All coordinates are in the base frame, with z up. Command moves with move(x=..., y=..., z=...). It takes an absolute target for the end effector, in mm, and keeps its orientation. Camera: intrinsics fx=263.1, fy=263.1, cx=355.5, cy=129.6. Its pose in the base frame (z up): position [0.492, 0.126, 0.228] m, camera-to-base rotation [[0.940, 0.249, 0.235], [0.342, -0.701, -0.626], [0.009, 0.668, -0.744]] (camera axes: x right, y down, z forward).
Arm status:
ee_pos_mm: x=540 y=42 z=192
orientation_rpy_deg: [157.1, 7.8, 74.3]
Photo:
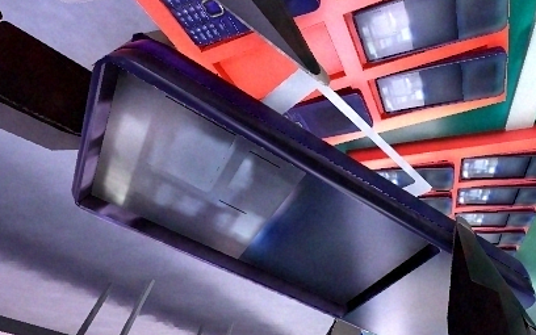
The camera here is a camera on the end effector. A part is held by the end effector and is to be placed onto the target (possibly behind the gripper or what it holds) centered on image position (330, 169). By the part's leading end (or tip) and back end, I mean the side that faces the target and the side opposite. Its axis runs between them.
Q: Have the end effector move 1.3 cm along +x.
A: move(x=553, y=42, z=192)
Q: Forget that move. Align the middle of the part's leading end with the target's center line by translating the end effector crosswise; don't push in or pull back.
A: move(x=540, y=42, z=192)
